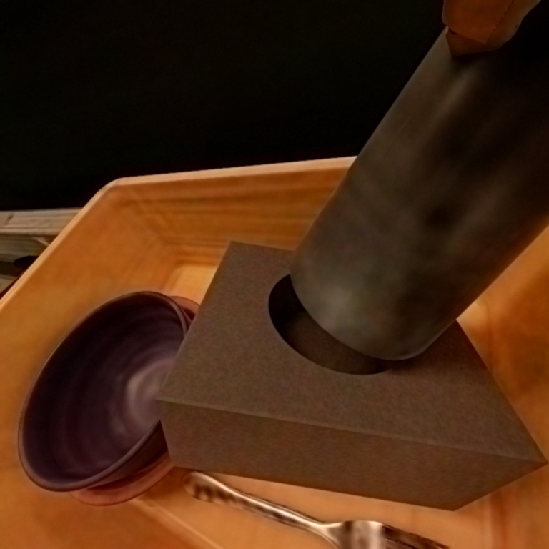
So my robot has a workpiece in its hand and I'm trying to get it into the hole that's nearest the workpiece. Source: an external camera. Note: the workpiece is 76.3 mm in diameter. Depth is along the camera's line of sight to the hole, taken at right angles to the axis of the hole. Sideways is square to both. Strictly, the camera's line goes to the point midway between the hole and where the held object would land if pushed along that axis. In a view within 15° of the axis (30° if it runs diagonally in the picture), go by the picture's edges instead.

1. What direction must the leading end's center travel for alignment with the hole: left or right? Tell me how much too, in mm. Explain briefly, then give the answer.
Leading end at [361, 286], hole at [338, 310]
Gap along the axis ≈ 19.9 mm
Pushed straight in, it lands at [349, 314]
Its miss has a component of 12.5 px right
Scale that way ≈ 1.95 px/mm
Offset = 12.5 / 1.95 = 6.4 mm
Answer: left, 6.4 mm
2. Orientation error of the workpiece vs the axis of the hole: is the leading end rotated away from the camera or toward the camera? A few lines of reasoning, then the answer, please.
If it were straight, the workpiece would be seen about 57° from end-on
It's seen about 53° from end-on
Its tail end leans 57 - 53 = 4° toward the camera, so its leading end points away from the camera
Answer: away
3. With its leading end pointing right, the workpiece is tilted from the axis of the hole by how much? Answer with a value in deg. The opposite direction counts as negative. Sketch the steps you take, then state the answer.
Leading end at [361, 286]
50 mm back along its center line: [433, 197]
If it were straight, that would be at [405, 183]
The difference has a component of 31.4 px right
At about 2.95 px/mm, that's 31.4 / 2.95 = 10.6 mm
Its tail end leans asin(10.6 / 50) = 12° that way, so its leading end points left
Answer: -12
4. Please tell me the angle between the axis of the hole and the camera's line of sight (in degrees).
50°
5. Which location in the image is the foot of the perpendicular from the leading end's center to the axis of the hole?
[349, 281]
